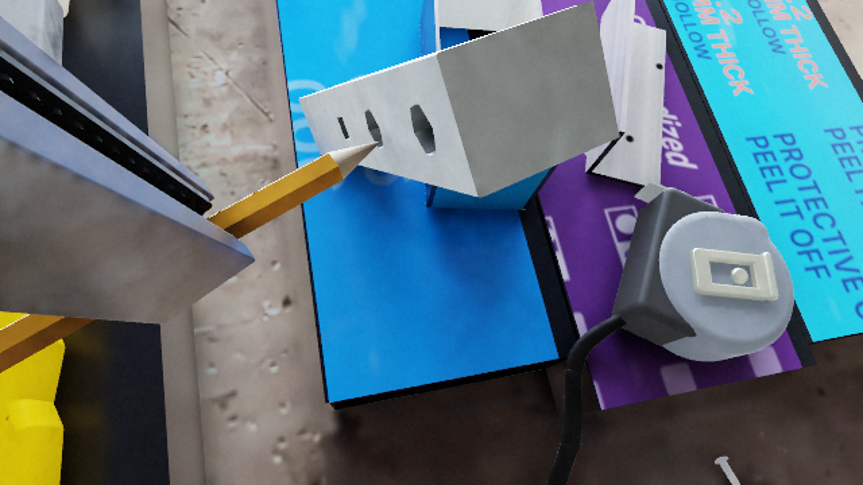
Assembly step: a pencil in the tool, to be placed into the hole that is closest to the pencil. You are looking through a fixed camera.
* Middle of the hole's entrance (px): [373, 129]
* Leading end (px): [378, 142]
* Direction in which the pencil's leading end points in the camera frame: [0.80, -0.52, 0.31]
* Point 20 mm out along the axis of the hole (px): [295, 158]
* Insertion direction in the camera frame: [0.88, -0.40, 0.28]
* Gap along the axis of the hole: 1.5 mm
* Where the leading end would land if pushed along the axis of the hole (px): [384, 140]
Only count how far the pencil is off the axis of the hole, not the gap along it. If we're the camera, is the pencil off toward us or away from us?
toward us
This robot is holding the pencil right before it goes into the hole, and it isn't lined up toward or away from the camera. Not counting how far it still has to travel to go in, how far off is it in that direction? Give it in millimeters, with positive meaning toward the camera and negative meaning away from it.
+5.4 mm
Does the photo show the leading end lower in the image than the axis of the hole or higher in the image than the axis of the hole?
Lower
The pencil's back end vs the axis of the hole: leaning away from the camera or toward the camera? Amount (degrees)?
Toward, 4.1°
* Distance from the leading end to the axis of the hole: 6.3 mm
